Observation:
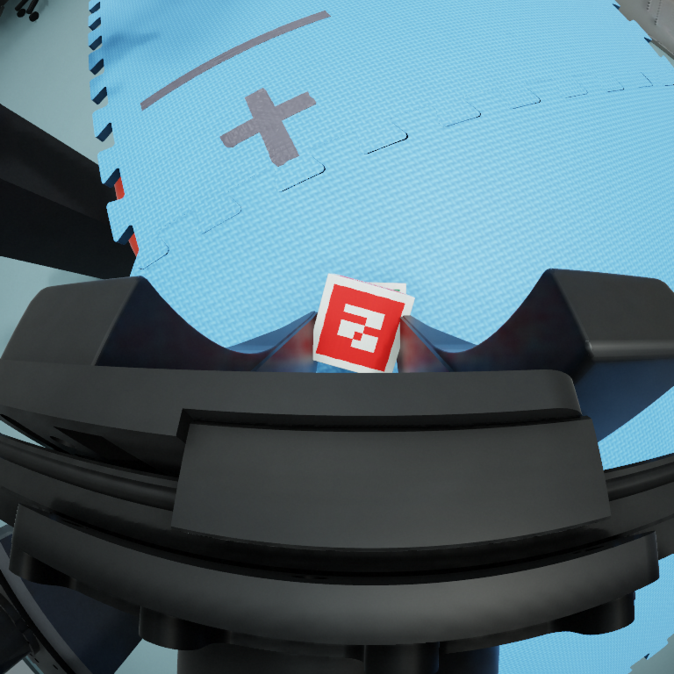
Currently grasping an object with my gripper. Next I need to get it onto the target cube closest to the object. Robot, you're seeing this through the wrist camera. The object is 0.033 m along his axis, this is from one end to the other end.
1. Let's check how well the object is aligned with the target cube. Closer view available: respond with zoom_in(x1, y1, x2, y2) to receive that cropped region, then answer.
zoom_in(290, 220, 440, 370)
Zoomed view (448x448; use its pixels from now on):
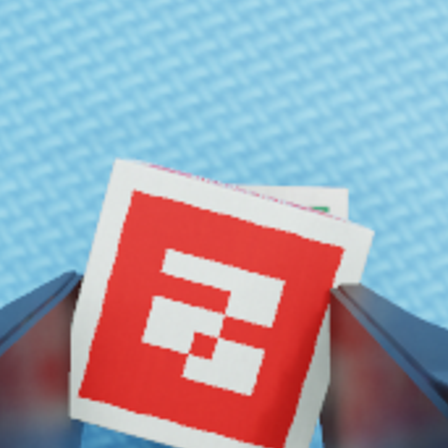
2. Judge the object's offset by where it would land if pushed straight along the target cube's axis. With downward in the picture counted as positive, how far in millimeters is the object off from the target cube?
+0.7 mm
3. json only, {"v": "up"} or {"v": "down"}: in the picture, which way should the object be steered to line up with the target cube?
{"v": "up"}
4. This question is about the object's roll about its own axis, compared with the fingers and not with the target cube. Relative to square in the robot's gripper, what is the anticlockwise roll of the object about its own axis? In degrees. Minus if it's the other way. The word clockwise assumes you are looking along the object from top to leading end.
-16
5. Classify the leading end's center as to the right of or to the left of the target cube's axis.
left
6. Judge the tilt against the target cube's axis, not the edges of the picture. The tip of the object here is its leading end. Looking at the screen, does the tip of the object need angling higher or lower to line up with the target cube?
Lower
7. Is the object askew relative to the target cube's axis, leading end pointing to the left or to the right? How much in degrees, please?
left, 1 deg
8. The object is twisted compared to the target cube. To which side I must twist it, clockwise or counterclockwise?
Counterclockwise
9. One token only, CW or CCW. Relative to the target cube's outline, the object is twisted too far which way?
CW
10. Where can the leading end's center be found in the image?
(209, 290)
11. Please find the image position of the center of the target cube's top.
(243, 287)
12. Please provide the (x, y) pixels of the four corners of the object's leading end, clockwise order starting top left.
(133, 158), (340, 216), (281, 418), (79, 362)
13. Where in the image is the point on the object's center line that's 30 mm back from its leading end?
(209, 319)
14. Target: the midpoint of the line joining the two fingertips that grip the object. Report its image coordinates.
(194, 293)
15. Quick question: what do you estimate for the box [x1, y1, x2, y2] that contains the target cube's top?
[135, 181, 349, 395]
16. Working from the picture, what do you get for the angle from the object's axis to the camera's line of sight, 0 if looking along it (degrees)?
7 deg
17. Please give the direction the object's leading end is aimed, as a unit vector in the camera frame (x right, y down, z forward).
[0.06, -0.18, 0.98]
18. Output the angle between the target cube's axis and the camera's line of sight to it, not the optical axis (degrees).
4 deg
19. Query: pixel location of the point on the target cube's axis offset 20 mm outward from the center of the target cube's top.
(244, 277)
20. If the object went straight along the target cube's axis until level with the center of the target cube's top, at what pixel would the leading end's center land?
(209, 291)
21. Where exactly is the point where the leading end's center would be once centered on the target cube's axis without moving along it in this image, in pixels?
(243, 285)
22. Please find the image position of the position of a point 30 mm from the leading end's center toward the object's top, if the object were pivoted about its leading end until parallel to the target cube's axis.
(203, 274)
